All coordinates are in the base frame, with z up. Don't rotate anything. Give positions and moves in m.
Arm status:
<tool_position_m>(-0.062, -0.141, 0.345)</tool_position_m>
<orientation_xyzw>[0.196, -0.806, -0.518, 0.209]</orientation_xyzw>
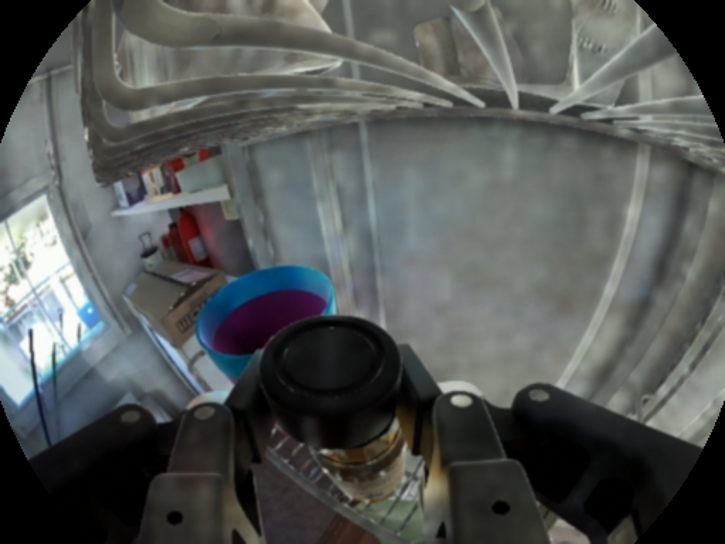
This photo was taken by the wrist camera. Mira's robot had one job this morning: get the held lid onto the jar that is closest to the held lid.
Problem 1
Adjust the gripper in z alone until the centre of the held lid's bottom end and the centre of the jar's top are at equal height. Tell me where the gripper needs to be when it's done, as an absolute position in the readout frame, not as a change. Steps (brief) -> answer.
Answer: Now at (-0.062, -0.141, 0.345)
Move by (0.000, 0.000, -0.007)
x: -0.062 + 0.000 = -0.062
y: -0.141 + 0.000 = -0.141
z: 0.345 - 0.007 = 0.338
Answer: (-0.062, -0.141, 0.338)

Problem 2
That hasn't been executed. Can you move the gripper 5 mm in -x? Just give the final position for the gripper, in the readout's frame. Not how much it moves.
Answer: (-0.067, -0.141, 0.345)
